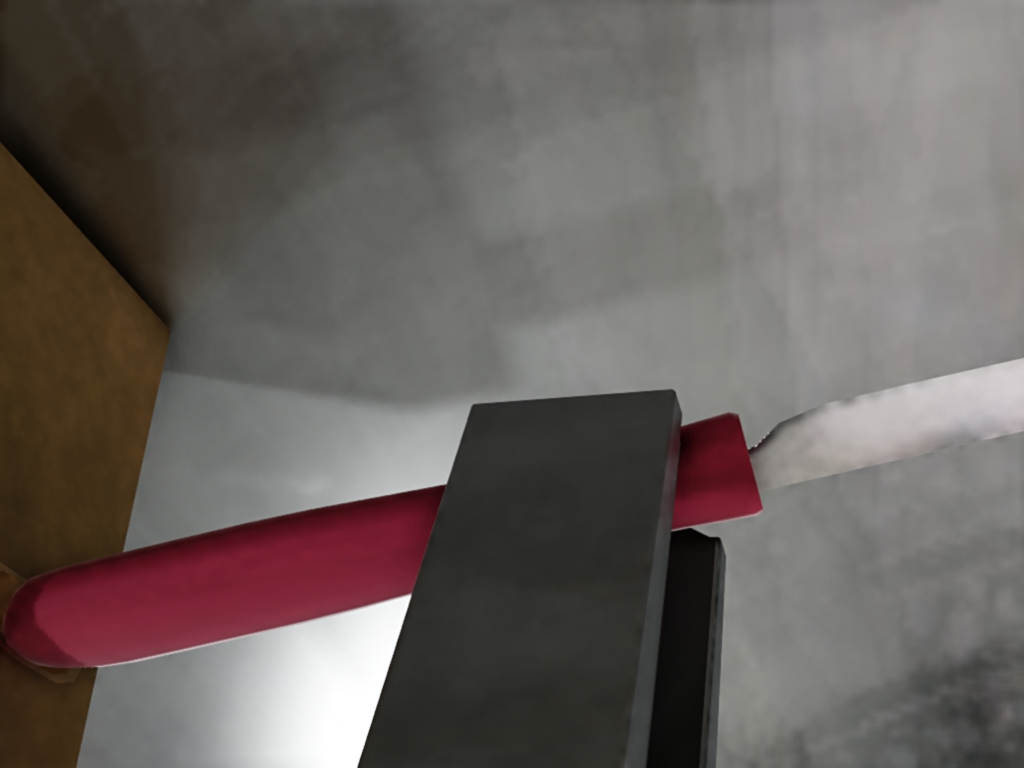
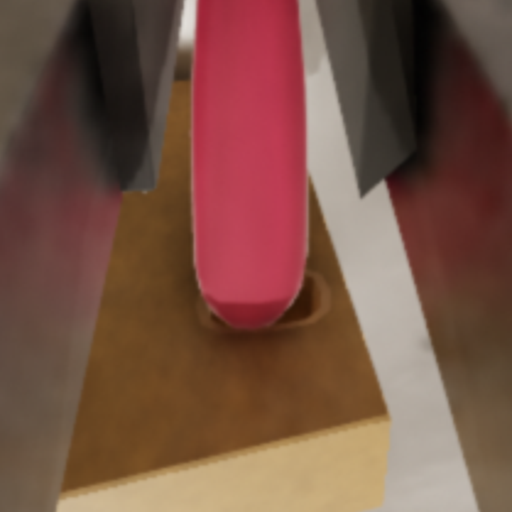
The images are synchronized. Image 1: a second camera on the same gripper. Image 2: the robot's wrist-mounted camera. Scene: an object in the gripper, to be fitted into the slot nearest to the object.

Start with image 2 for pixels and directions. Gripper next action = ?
Tilt the object's back end 4° toward the camera, pivoting on its leading end. Shift the object 2 mm right and 4 mm away from the camera. Then guide it straight in.

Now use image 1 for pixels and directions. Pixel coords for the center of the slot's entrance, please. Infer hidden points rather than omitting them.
(28, 623)

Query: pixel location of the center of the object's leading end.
(14, 636)

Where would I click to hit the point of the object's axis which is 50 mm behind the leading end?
(358, 556)

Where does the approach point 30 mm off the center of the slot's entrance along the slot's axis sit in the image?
(220, 591)

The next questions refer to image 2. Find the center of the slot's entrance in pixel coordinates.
(264, 298)

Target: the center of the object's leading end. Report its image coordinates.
(252, 316)

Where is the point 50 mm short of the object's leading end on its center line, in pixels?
(250, 71)

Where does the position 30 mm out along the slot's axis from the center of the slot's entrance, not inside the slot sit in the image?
(264, 172)

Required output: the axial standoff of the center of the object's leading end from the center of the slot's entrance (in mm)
1 mm

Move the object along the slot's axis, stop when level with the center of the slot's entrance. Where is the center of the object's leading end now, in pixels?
(252, 320)

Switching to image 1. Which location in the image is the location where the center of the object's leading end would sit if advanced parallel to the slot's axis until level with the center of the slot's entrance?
(8, 637)

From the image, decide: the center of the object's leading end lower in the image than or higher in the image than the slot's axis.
Lower

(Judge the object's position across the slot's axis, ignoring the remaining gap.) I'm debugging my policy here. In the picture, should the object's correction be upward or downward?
Upward
